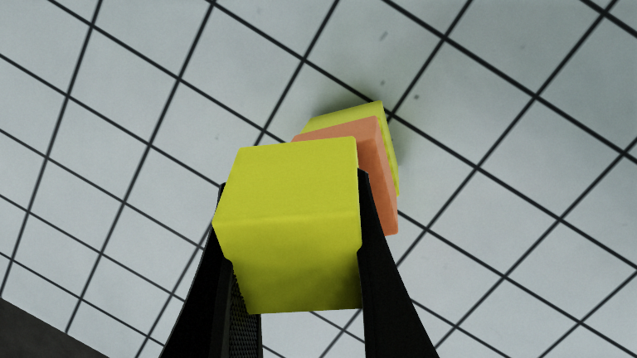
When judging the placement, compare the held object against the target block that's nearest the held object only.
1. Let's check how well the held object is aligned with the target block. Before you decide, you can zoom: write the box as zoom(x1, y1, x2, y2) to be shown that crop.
zoom(190, 0, 500, 310)
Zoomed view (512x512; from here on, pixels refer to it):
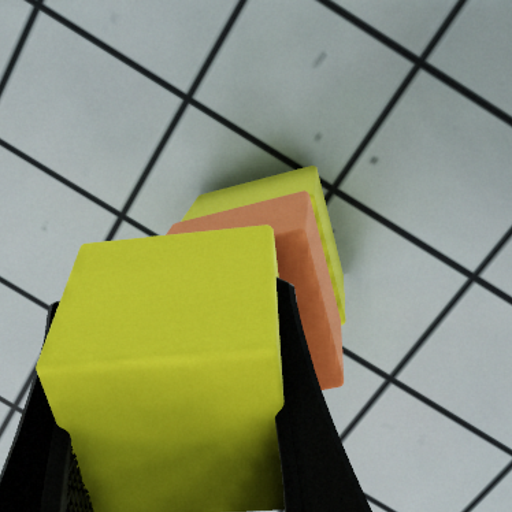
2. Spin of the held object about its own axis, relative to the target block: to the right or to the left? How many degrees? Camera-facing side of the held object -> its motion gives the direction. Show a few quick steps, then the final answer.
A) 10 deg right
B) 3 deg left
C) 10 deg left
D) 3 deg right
Across its leading end, its midline runs from [102, 318] to [281, 302]
Matched to the target block, that would run from [106, 330] to [279, 290]
So it's rolled about 10° to the right
Answer: A
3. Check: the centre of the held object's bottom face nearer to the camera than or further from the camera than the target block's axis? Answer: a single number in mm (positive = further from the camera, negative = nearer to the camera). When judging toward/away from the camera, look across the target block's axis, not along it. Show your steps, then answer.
Leading end at [190, 310], target block at [242, 329]
Gap along the axis ≈ 6.6 mm
Pushed straight on, it lands at [196, 298]
Its miss has a component of 13.8 px nearer to the camera
Scale that way ≈ 4.57 px/mm
Offset = 13.8 / 4.57 = 3.0 mm
Answer: -3.0
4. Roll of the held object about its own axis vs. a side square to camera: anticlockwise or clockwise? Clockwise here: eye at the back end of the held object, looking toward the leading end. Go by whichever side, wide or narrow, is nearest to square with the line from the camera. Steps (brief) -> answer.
Across its leading end, its midline runs from [102, 318] to [281, 302]
Square to the camera, that would run from [99, 299] to [280, 321]
So it's rolled about 15° anticlockwise
Answer: Anticlockwise
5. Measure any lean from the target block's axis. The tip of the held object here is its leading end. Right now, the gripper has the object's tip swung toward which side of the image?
Left
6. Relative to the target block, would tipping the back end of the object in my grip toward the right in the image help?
No
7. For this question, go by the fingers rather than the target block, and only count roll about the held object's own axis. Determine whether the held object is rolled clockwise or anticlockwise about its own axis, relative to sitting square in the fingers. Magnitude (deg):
1 deg clockwise
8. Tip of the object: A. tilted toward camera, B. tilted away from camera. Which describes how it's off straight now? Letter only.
A
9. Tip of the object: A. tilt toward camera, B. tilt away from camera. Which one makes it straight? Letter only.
B
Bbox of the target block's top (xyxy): [137, 228, 345, 417]
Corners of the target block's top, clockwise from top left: [137, 268], [304, 228], [345, 388], [188, 417]
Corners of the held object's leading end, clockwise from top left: [79, 241], [272, 221], [289, 372], [121, 385]
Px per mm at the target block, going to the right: 5.0
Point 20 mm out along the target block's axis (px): [230, 375]
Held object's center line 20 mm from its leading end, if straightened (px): [169, 357]
